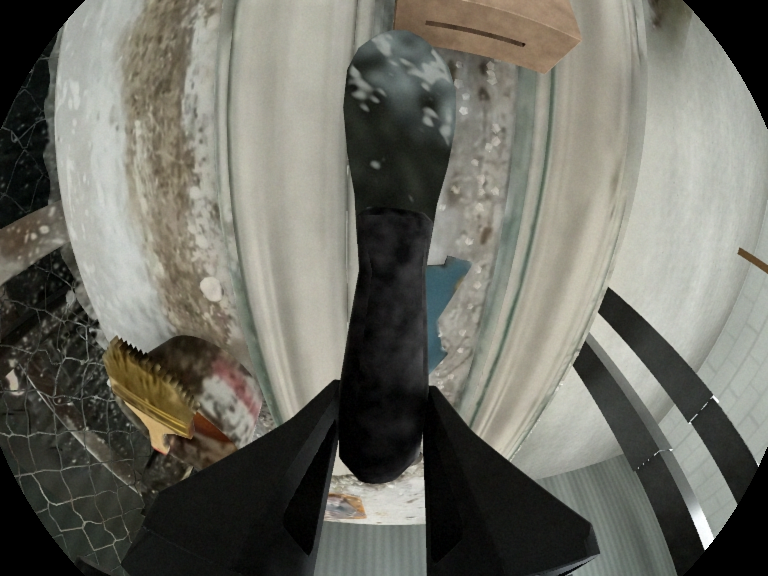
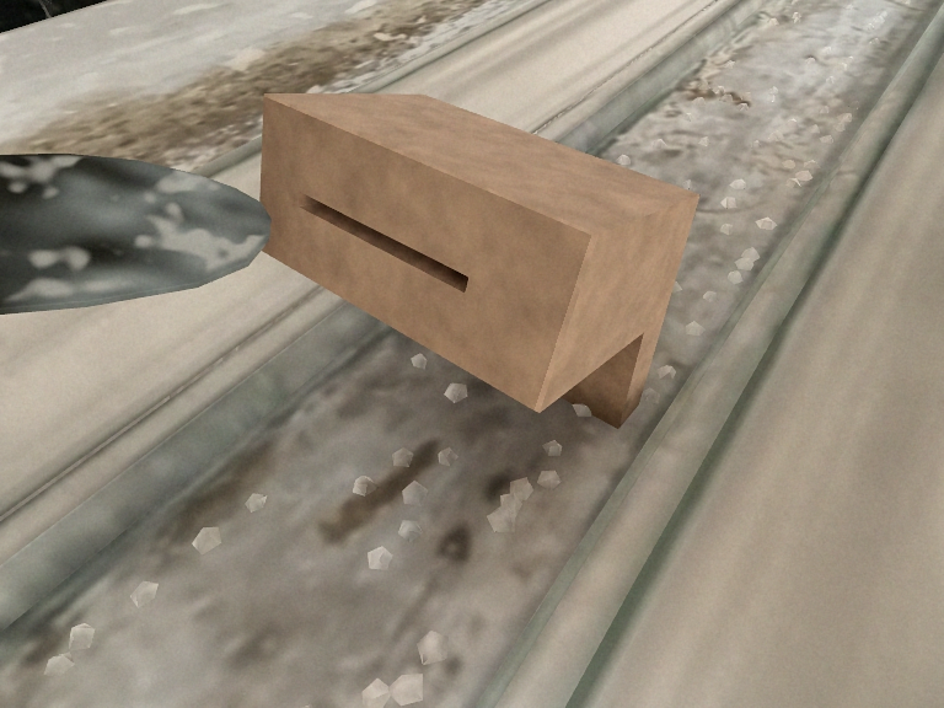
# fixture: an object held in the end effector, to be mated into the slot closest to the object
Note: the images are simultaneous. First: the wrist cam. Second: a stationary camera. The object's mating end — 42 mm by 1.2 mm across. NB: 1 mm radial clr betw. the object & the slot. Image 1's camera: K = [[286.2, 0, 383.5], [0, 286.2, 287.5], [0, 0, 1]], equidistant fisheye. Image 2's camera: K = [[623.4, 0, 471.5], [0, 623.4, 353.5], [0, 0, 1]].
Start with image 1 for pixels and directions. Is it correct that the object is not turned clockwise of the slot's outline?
No

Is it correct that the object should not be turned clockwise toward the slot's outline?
Yes

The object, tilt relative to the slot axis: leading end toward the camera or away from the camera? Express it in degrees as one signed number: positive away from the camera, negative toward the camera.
3

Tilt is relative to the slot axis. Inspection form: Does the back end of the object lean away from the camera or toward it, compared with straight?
The back end leans 3° toward the camera.

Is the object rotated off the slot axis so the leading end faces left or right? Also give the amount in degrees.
0°

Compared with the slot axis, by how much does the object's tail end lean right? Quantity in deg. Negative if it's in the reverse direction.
0

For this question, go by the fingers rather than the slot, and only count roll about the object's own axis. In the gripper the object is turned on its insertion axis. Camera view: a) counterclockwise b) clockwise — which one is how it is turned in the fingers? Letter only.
b

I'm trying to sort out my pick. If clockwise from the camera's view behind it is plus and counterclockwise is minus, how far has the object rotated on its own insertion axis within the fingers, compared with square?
15°
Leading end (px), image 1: (406, 30)
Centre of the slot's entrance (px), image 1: (477, 32)
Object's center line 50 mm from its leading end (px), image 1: (400, 127)
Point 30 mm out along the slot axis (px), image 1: (481, 85)
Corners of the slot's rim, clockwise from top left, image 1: (426, 20), (526, 43), (523, 47), (424, 25)
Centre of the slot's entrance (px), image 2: (376, 238)
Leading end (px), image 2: (261, 204)
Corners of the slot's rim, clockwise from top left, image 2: (299, 191), (468, 277), (465, 293), (298, 206)
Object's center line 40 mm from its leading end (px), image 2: (51, 222)
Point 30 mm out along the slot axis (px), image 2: (241, 272)
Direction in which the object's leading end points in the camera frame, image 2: [0.57, -0.26, 0.78]
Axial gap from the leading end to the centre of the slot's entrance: 3.4 mm
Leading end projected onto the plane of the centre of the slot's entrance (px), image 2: (274, 202)
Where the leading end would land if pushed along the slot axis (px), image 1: (406, 25)
